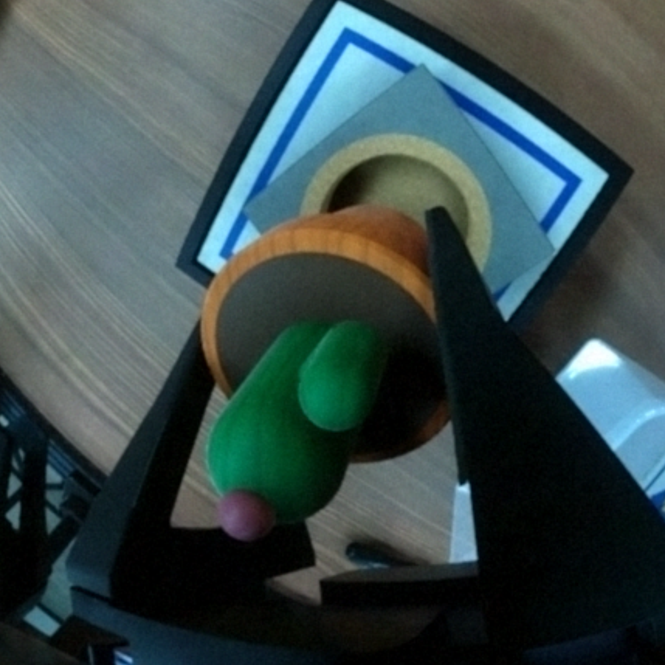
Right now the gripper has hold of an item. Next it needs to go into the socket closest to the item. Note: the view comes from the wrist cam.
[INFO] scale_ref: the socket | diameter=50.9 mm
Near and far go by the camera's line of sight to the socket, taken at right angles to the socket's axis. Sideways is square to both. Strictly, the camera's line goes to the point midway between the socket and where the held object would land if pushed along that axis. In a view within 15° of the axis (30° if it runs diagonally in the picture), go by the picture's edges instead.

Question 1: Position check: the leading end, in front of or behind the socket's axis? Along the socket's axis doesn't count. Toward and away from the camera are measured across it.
Behind
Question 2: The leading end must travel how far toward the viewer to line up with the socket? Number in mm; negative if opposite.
13.3
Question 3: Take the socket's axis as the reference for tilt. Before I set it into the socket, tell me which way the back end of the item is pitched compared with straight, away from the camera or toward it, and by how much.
Away from the camera by 5°
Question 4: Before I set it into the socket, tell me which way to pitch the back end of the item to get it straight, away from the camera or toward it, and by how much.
Toward the camera by 5°
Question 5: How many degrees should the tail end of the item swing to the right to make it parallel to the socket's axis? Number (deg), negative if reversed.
1
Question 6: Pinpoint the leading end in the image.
[372, 271]
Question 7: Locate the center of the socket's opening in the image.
[393, 232]
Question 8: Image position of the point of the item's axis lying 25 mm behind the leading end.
[355, 304]
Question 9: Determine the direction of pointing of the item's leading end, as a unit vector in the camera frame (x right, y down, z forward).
[0.20, -0.31, 0.93]
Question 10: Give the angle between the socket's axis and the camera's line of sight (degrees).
12
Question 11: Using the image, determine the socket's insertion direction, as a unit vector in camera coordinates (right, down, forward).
[0.15, -0.25, 0.96]
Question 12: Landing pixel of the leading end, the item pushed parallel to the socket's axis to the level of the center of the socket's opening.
[374, 267]
